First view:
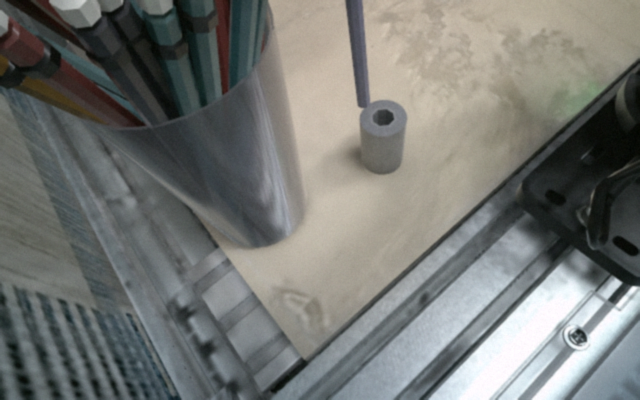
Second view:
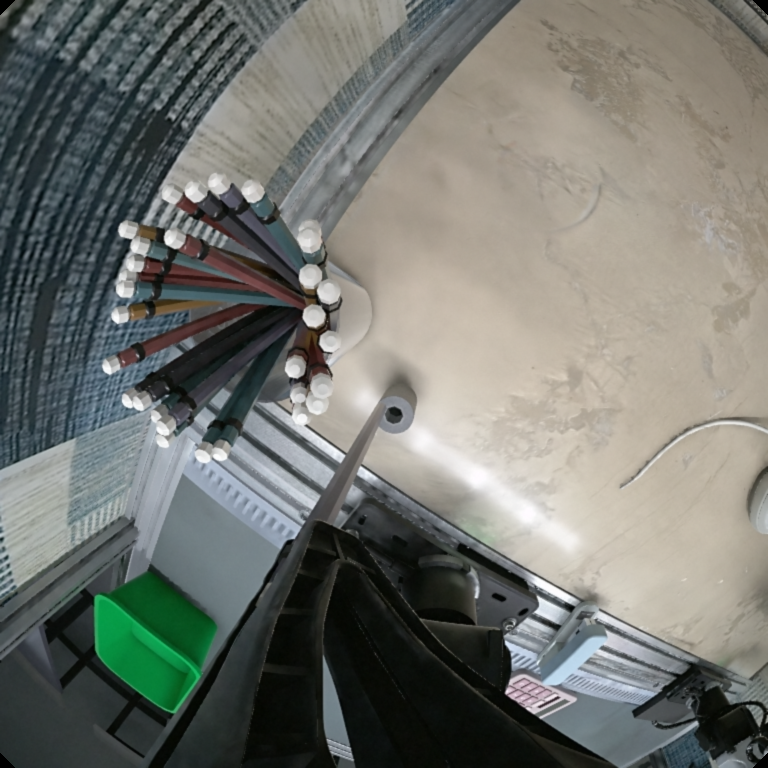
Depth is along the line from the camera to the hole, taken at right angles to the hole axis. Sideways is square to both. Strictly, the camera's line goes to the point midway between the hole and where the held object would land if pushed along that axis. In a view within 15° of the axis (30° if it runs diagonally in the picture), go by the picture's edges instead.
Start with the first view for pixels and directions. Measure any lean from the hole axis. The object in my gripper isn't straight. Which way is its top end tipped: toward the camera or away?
Away from the camera.

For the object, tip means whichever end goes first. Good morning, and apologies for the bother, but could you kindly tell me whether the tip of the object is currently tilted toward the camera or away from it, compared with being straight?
Toward

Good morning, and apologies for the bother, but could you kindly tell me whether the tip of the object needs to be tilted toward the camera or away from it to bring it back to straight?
Away

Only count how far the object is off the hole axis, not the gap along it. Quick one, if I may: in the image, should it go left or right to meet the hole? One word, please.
right

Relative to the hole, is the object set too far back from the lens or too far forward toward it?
Too far forward toward the lens, 4.1 mm.

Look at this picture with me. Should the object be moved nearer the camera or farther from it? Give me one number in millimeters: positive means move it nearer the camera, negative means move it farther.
-4.1 mm

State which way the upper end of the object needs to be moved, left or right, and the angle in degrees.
Right, 3 degrees

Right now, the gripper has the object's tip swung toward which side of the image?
Right

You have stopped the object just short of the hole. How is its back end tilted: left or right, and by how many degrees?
Left, 3°
